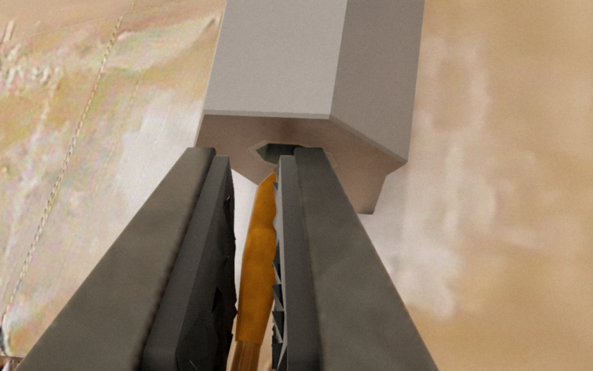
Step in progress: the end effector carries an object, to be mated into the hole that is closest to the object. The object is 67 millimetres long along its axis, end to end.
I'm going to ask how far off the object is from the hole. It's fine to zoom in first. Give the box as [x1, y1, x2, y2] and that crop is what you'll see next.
[190, 90, 420, 320]
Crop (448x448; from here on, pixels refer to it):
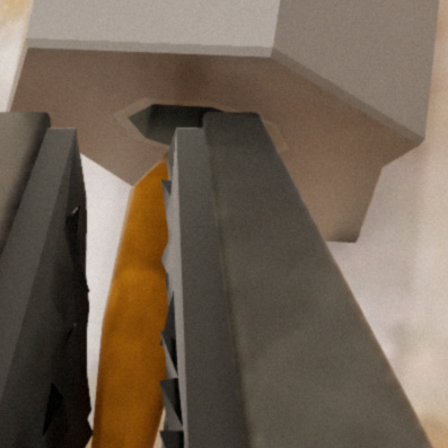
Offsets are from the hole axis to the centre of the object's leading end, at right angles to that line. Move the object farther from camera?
No
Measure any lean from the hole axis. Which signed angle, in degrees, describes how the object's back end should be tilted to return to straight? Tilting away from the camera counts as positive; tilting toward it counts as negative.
+10°
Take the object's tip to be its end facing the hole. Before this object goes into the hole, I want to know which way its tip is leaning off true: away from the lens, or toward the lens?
Away from the lens
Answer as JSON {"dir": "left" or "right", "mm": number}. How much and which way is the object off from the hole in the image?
{"dir": "left", "mm": 2.1}
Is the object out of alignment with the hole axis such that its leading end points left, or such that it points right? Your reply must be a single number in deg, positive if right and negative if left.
0
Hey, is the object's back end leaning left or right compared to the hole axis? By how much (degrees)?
0°
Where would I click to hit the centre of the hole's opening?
[201, 131]
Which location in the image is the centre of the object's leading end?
[174, 145]
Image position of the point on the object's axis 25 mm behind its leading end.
[125, 427]
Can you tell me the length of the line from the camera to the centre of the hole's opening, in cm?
8.8 cm
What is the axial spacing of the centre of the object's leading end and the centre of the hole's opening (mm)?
0.4 mm
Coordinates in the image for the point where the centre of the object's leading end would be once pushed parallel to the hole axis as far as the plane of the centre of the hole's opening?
[175, 140]
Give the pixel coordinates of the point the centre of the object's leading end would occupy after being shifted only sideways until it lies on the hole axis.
[200, 136]
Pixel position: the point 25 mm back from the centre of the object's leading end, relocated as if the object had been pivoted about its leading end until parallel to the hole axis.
[123, 434]
